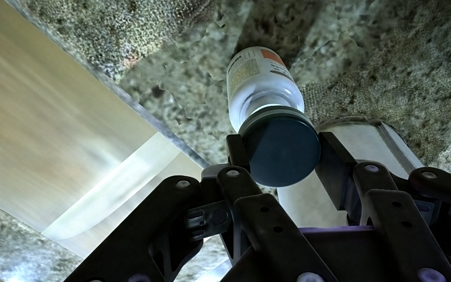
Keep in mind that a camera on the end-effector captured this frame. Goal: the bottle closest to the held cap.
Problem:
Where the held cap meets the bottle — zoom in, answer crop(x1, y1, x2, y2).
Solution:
crop(200, 40, 350, 190)
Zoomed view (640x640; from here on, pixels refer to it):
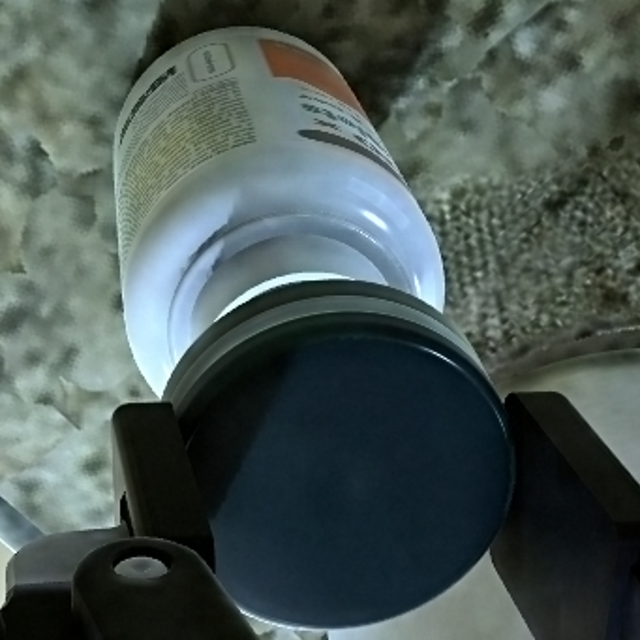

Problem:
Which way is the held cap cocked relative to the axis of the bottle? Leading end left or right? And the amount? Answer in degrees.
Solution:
0°

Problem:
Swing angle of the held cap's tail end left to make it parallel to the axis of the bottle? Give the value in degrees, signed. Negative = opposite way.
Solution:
0

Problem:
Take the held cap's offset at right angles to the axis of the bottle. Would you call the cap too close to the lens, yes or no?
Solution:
Yes

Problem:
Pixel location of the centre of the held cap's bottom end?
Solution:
(322, 433)

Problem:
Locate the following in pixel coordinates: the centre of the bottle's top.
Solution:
(305, 374)

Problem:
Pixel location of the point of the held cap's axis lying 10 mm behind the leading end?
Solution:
(335, 476)

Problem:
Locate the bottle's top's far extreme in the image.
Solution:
(332, 465)

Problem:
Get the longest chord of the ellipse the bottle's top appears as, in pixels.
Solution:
224

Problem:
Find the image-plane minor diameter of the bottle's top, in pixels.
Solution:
194

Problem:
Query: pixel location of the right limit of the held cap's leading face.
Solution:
(487, 383)

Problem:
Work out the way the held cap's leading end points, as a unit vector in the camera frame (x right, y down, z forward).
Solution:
[-0.02, -0.48, 0.88]

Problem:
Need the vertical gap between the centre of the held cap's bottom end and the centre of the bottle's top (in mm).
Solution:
34.3

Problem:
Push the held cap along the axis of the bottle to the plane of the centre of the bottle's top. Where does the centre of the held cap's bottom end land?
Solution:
(286, 314)

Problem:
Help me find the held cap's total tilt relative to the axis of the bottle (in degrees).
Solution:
0
